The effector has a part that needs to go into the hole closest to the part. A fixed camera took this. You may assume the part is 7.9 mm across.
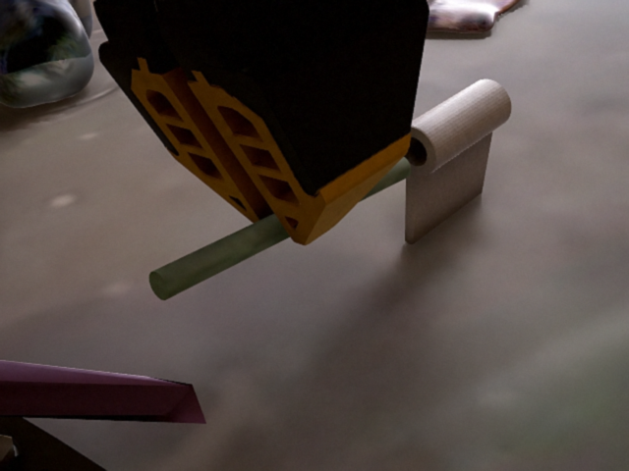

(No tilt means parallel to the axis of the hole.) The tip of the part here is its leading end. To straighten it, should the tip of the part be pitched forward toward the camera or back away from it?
The tip should be pitched forward toward the camera.
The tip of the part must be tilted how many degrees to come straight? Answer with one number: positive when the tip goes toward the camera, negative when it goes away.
+4°
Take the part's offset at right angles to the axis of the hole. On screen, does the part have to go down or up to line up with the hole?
Up
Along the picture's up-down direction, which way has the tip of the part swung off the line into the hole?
Downward
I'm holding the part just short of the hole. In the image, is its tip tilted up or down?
Down
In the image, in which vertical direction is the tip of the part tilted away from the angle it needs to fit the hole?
Down
